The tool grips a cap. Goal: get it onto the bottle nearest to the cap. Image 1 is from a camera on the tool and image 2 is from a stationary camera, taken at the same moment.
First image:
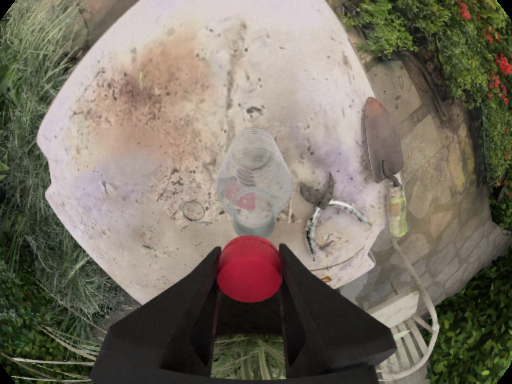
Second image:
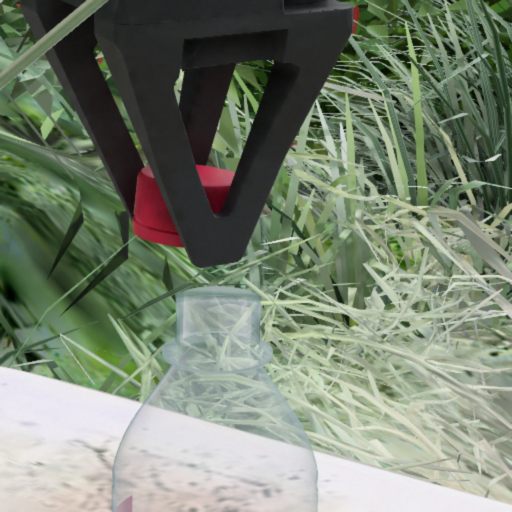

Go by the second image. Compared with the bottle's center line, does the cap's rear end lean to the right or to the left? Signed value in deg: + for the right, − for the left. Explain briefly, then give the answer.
Leading end at (187, 234)
10 mm back along its center line: (190, 200)
If it were straight, that would be at (187, 201)
The difference has a component of 2.6 px to the right
At about 3.48 px/mm, that's 2.6 / 3.48 = 0.7 mm
Its rear end leans asin(0.7 / 10) = 4° that way, so its leading end points to the left
So: 4
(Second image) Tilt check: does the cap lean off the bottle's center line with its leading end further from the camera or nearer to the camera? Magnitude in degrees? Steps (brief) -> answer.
If it were straight, the cap would be seen about 73° from end-on
It's seen about 76° from end-on
Its rear end leans 76 - 73 = 3° further from the camera, so its leading end points nearer to the camera
So: 3 degrees nearer
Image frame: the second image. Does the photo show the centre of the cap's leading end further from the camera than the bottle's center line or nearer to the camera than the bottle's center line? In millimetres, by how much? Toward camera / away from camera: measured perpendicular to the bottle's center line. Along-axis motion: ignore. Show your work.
The second image: leading end at (187, 234), bottle at (218, 299)
The first image: leading end at (250, 259), bottle at (253, 224)
Let g be the gap along the axis, d the offset away from the second image's camera, and s the offset to the right in the second image
s ≈ -9.2 mm
In the second image it looks 18.6 mm out along the axis: 0.95 g + 0.32 d = 18.6
In the first image it looks -2.1 mm across the axis (right is positive): -0.91 d + 0.42 s = -2.1
Solving: g = 20.2 mm, d = -1.9 mm
So: 1.9 mm nearer
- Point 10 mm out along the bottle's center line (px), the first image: (253, 234)
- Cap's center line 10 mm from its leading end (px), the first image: (249, 272)
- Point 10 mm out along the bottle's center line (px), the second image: (218, 267)
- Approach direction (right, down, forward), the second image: [-0.02, 0.95, 0.30]
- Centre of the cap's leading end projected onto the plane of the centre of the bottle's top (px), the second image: (186, 301)
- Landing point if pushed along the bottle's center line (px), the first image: (250, 237)
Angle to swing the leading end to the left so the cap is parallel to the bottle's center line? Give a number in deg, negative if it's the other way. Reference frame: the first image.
1
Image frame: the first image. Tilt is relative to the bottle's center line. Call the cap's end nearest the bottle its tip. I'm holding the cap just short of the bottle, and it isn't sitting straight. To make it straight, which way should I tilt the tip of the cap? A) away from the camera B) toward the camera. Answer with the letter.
B
